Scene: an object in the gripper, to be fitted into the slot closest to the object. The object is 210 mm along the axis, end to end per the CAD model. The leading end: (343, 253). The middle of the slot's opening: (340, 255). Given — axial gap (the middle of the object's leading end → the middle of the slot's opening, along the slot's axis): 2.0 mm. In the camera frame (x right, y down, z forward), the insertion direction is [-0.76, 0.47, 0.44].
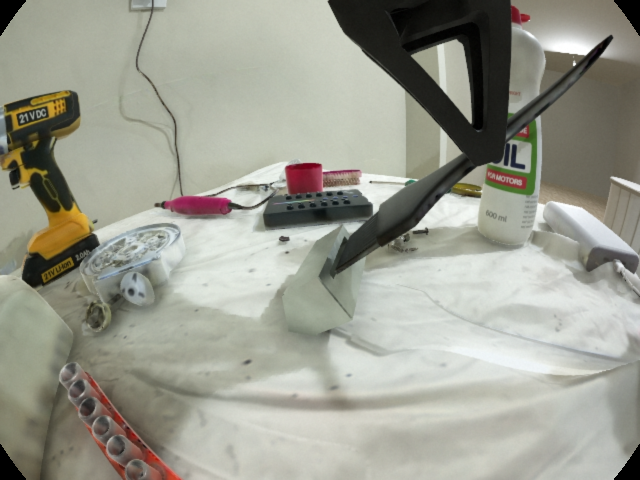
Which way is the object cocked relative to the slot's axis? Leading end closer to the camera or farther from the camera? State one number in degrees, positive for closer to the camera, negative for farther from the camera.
-4.2
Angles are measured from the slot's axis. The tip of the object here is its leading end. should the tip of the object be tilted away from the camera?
no
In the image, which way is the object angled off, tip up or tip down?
Tip down
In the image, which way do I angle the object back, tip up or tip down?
Tip up
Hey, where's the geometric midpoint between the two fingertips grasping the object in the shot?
(483, 158)
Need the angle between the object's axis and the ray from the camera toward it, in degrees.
62.7 degrees
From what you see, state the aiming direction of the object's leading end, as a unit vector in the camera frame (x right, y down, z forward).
[-0.68, 0.54, 0.49]
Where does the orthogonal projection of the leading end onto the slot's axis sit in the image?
(342, 253)
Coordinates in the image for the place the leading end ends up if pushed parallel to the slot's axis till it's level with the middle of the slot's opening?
(340, 255)
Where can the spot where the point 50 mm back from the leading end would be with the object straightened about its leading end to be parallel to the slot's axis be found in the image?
(422, 207)
